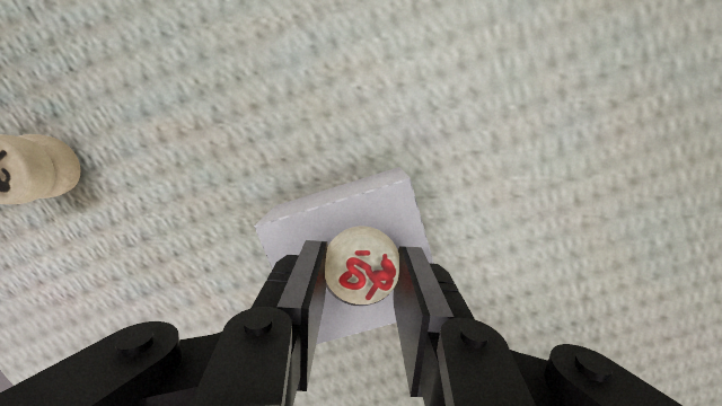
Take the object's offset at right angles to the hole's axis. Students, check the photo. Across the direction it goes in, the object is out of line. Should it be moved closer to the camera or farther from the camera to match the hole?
Farther

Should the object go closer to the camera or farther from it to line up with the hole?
Farther

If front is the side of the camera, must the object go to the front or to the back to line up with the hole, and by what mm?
To the back, 6.0 mm.
